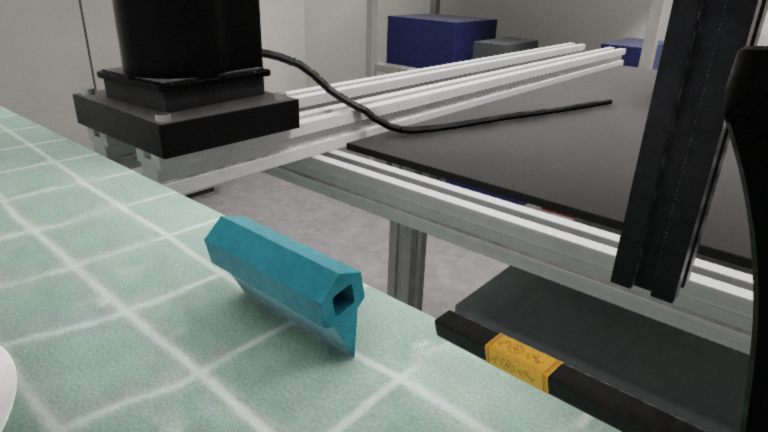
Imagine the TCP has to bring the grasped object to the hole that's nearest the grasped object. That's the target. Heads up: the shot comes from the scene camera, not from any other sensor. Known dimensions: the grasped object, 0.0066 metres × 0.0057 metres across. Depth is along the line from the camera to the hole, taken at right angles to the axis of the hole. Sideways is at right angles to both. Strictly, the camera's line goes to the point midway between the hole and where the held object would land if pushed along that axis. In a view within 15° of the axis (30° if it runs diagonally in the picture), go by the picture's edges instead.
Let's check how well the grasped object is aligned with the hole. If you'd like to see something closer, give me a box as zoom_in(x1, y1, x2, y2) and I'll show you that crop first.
zoom_in(270, 112, 590, 432)
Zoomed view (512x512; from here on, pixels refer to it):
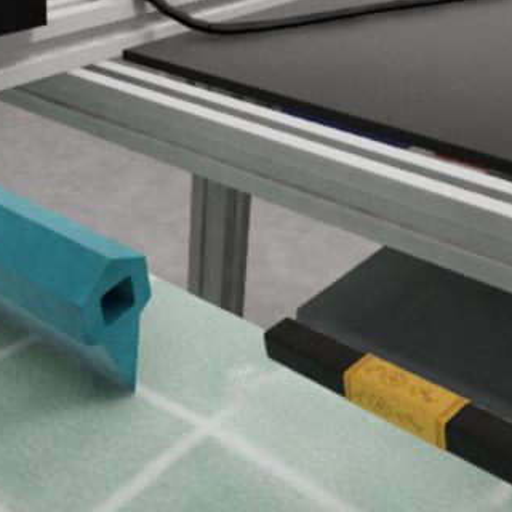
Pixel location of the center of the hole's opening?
[118, 300]
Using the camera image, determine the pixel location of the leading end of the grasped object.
[275, 336]
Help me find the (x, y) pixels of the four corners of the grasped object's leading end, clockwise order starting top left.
[260, 332], [286, 313], [290, 339], [264, 358]
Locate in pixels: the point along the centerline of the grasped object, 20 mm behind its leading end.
[368, 381]
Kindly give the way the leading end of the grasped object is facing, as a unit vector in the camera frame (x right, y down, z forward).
[-0.64, -0.21, 0.74]
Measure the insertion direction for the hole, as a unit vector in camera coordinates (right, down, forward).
[-0.76, -0.29, 0.59]
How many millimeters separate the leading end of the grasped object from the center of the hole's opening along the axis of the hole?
29 mm
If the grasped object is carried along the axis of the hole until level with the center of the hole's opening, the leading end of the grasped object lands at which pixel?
[151, 275]
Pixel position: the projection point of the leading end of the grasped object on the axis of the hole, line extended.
[243, 367]
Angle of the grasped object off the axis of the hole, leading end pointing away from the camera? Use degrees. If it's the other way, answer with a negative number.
12
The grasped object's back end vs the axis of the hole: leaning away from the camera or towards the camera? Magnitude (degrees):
12 deg towards
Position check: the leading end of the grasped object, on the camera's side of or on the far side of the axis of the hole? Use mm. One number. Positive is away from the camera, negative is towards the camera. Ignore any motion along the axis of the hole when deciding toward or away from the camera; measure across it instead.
6
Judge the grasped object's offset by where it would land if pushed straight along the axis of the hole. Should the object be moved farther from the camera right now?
No
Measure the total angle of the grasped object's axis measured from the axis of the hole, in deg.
12
